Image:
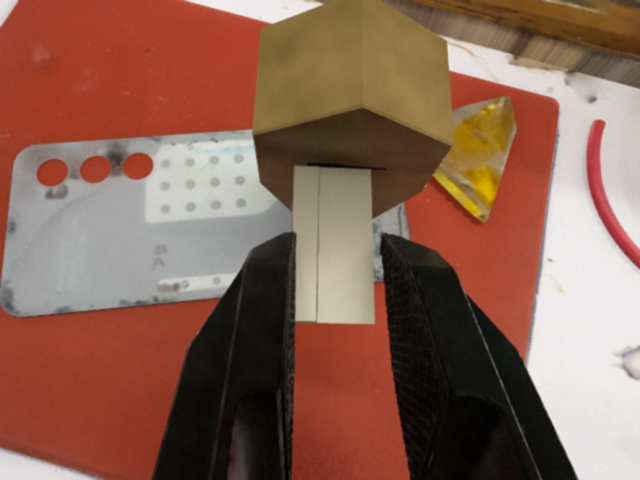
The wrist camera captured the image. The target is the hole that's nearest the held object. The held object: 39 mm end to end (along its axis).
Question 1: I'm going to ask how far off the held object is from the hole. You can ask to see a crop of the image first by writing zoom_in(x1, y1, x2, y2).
zoom_in(170, 100, 460, 390)
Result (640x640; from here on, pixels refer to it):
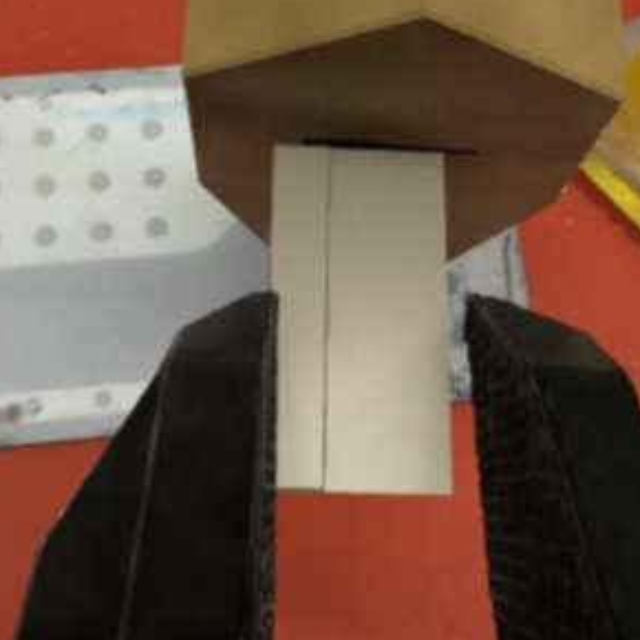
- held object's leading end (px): (358,150)
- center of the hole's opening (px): (391,148)
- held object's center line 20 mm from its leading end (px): (357,315)
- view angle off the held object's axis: 61.5 degrees
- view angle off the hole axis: 63.1 degrees
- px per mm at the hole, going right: 8.5
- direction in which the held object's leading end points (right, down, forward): [0.02, -0.94, 0.33]
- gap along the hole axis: 2 mm
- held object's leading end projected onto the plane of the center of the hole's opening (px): (359,134)

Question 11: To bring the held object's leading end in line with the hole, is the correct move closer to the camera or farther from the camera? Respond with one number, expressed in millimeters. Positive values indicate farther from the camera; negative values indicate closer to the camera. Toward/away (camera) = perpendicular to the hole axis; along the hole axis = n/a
3

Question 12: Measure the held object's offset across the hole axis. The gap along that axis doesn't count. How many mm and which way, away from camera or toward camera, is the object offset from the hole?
3 mm toward the camera.

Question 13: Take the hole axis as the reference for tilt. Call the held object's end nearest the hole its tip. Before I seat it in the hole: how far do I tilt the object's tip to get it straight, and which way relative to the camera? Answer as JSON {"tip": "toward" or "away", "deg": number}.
{"tip": "toward", "deg": 1.8}

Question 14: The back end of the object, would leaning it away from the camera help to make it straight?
Yes
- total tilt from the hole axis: 1.9 degrees
